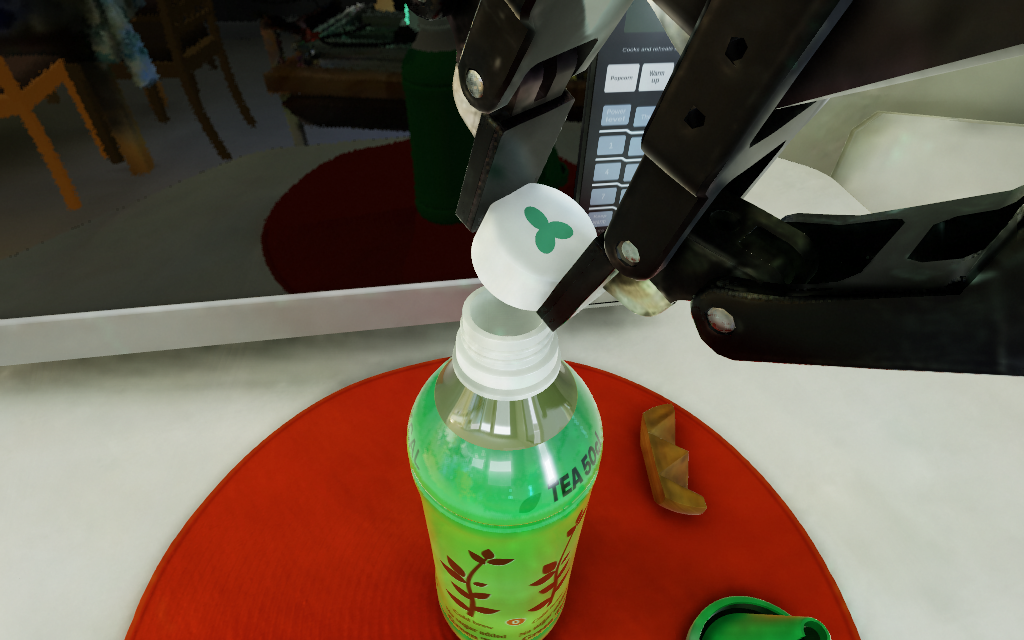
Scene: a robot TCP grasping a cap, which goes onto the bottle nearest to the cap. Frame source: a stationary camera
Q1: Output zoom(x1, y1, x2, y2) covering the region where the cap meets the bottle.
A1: zoom(420, 160, 640, 380)
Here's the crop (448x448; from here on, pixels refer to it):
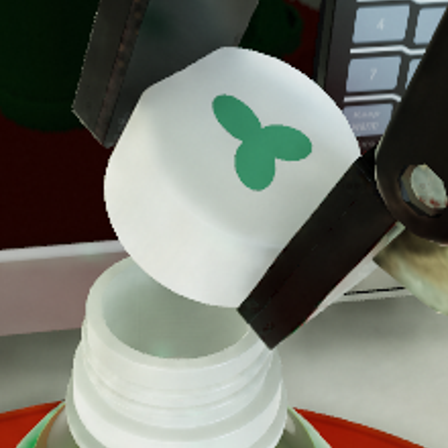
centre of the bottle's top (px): [179, 303]
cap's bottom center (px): [210, 209]
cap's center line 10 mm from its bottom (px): [238, 168]
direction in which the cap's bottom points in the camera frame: [-0.33, 0.43, 0.84]
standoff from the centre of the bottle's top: 9.7 mm
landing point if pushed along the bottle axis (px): [208, 265]
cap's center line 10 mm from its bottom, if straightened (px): [213, 147]
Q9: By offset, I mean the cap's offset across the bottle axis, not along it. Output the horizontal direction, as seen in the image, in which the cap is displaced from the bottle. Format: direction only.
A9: right
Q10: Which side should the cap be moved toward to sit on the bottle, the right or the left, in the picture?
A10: left
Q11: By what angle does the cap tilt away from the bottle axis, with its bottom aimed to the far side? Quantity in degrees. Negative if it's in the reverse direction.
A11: 19
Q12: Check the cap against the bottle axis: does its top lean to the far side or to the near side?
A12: near side
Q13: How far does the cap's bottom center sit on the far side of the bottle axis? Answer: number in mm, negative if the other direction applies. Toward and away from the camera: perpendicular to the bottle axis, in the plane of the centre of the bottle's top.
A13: 8.6
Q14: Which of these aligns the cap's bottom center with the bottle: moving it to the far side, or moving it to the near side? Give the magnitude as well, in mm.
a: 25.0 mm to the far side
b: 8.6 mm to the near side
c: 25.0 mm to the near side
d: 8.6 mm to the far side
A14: b
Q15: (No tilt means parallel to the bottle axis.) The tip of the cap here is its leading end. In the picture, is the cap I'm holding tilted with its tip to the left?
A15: Yes
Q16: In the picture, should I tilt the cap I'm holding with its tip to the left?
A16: No
